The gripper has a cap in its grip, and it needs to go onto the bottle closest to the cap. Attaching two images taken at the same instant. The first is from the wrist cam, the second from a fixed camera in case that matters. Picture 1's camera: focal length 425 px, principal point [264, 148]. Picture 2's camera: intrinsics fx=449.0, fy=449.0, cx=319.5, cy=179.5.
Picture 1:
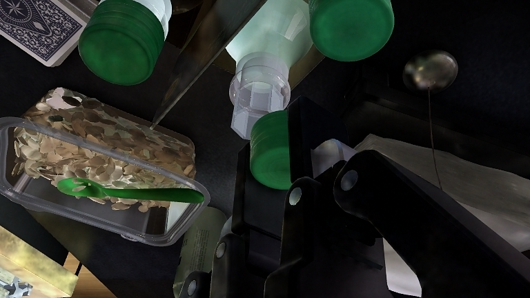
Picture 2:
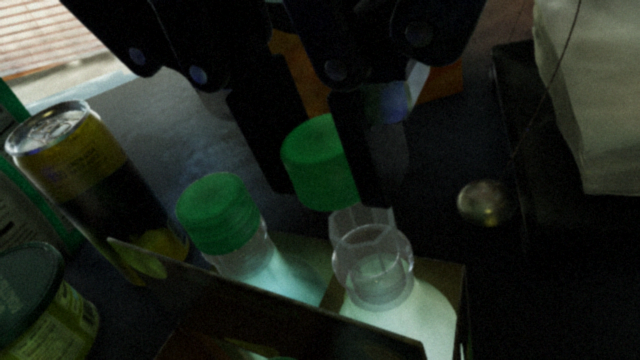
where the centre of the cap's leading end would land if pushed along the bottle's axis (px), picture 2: [343, 197]
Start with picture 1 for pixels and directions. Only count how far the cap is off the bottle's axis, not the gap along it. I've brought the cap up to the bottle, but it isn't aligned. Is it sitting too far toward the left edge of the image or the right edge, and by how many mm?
The right edge, 11.1 mm
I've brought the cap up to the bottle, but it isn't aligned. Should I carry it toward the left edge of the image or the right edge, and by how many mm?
The left edge, 11.1 mm
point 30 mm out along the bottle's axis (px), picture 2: [334, 140]
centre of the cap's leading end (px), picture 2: [339, 184]
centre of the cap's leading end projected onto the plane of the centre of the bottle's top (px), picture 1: [285, 121]
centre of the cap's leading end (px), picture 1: [284, 132]
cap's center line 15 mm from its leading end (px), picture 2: [324, 145]
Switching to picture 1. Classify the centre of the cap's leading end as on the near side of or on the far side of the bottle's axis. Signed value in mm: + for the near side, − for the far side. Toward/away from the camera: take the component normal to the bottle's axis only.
2.9
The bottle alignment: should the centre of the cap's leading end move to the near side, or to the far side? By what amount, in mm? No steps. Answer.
far side, 2.9 mm
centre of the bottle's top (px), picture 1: [256, 124]
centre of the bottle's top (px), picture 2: [360, 220]
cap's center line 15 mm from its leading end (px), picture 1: [285, 163]
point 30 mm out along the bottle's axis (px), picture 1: [248, 187]
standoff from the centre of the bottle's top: 5.8 mm
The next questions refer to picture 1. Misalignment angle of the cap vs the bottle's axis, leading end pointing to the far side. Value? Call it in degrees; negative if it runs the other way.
2
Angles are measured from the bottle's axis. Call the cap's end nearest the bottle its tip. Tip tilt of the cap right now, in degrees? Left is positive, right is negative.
+3°
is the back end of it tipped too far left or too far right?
right
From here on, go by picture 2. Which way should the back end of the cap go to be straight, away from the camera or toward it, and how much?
Toward the camera, 3 degrees.
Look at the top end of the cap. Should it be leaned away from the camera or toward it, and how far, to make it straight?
Toward the camera, 3 degrees
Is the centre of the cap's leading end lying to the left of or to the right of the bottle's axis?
left
